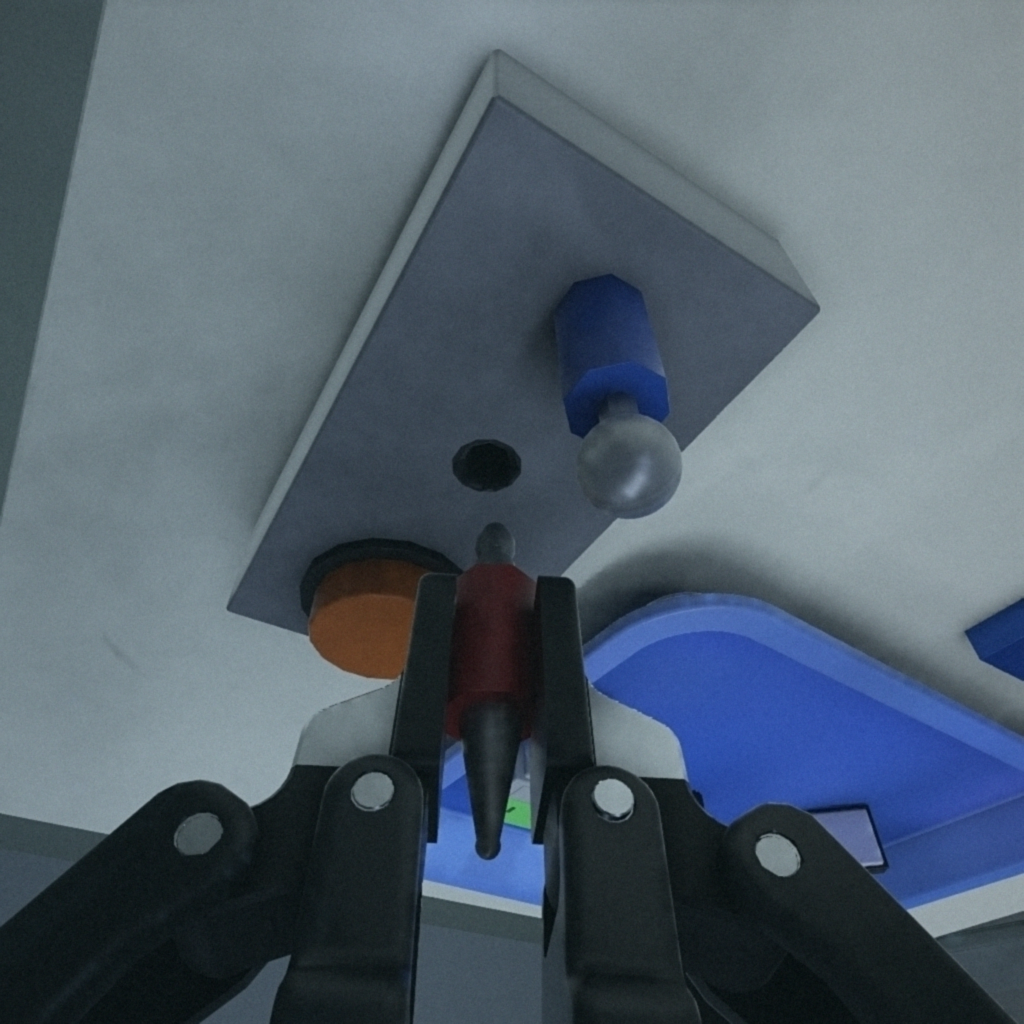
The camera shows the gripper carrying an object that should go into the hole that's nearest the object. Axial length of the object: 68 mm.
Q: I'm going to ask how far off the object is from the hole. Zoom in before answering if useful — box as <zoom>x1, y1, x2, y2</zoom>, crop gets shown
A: <zoom>320, 390, 650, 720</zoom>
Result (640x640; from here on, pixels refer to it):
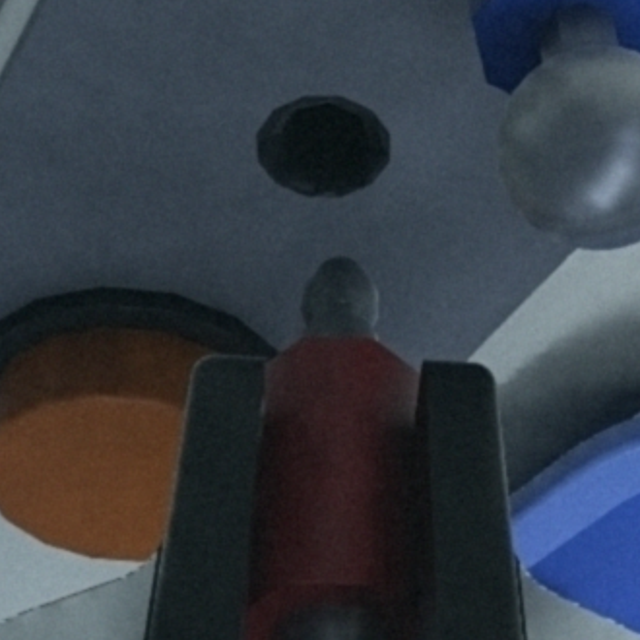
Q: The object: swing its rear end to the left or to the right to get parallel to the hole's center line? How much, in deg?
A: Right, 1°
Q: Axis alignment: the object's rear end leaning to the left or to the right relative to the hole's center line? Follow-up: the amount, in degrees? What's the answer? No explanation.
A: Left, 1°
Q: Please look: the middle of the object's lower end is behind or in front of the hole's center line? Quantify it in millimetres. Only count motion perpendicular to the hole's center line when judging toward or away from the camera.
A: Behind, 5 mm
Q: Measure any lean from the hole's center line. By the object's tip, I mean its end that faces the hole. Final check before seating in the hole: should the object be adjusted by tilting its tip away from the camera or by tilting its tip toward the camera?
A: It should be adjusted by tilting its tip 5° toward the camera.
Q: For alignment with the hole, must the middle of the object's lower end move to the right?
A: No
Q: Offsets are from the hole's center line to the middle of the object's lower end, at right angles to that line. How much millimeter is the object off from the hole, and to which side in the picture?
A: 2 mm to the right
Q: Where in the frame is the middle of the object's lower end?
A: (340, 272)
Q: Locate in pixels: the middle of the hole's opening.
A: (323, 148)
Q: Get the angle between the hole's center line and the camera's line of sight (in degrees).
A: 41°
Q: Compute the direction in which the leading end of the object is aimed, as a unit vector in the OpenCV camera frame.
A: [0.00, -0.64, 0.77]
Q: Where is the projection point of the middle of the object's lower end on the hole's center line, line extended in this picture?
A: (321, 241)
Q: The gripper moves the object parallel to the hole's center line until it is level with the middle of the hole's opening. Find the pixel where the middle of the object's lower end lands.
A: (341, 179)
